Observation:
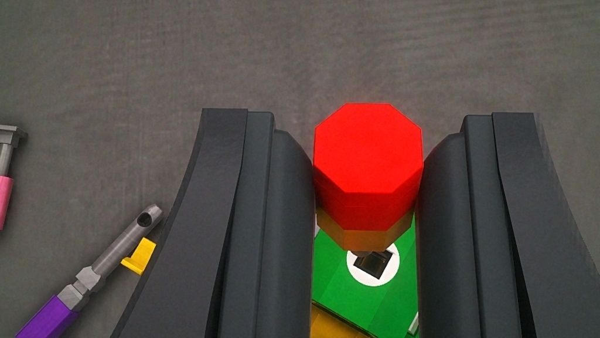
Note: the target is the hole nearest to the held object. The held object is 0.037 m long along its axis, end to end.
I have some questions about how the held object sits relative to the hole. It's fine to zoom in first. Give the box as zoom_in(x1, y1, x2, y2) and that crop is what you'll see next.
zoom_in(290, 158, 470, 338)
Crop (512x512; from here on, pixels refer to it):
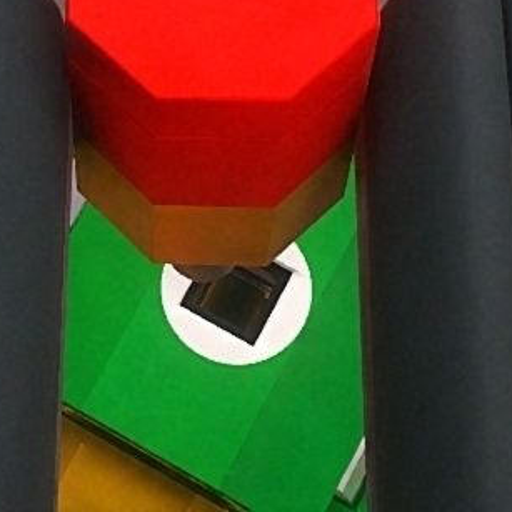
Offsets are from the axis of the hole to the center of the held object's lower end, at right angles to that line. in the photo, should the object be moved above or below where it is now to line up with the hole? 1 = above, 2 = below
1
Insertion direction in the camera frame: [0.08, 0.24, 0.97]
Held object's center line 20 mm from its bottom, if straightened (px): (207, 217)
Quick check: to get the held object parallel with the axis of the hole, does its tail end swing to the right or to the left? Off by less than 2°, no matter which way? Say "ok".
ok
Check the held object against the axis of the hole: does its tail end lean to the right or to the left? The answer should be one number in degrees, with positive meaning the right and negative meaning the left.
1.1
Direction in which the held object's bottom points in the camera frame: [0.05, 0.52, 0.85]
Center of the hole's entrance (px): (236, 288)
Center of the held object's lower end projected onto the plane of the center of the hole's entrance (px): (196, 308)
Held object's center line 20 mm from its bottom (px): (211, 121)
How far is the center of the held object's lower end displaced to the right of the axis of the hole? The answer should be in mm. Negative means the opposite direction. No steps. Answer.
-3.5
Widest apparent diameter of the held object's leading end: 67 px
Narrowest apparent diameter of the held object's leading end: 61 px
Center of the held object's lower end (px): (202, 260)
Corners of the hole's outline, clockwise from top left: (221, 236), (288, 273), (251, 341), (184, 303)
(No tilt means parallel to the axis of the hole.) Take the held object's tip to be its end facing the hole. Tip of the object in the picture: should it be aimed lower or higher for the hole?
higher
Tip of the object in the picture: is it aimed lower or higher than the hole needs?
lower
